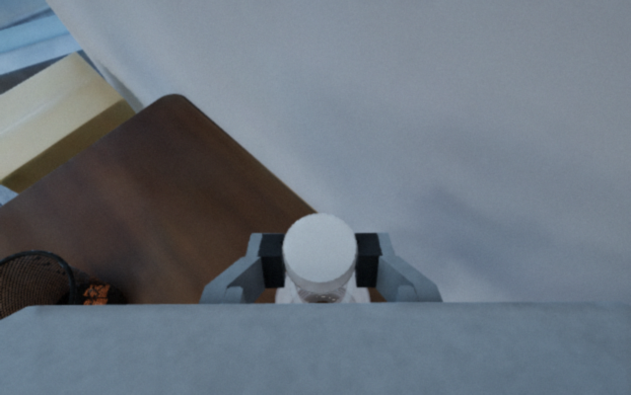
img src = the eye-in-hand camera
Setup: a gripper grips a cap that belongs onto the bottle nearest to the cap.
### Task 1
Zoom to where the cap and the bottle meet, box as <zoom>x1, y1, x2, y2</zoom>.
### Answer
<zoom>260, 220, 390, 350</zoom>
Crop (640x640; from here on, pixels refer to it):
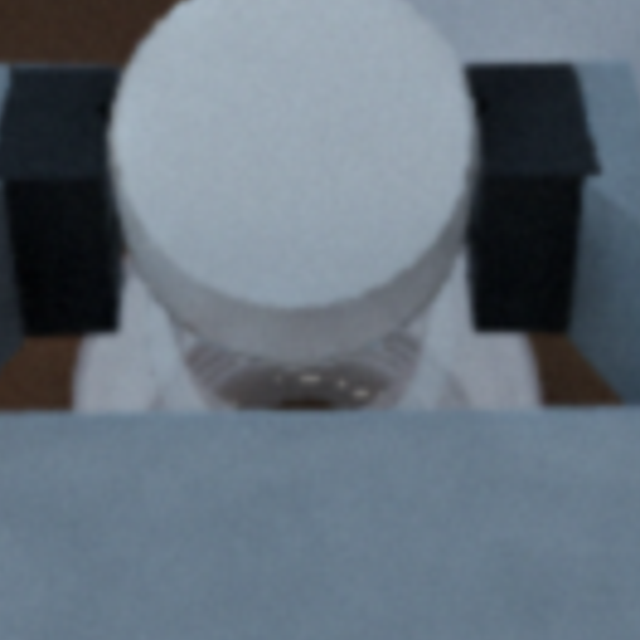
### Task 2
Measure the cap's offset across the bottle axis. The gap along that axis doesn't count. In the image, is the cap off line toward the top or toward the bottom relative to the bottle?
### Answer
Toward the top
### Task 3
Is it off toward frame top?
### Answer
Yes
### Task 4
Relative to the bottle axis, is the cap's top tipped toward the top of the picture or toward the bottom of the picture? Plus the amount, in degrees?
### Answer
up, 1°
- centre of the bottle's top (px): [300, 317]
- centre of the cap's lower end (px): [294, 196]
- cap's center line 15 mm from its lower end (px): [293, 141]
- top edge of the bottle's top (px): [299, 165]
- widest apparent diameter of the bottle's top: 316 px
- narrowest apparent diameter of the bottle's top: 308 px
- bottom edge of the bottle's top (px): [301, 483]
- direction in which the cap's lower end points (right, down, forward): [0.01, 0.46, 0.89]
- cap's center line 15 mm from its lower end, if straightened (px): [290, 144]
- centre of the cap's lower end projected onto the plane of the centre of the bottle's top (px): [299, 276]
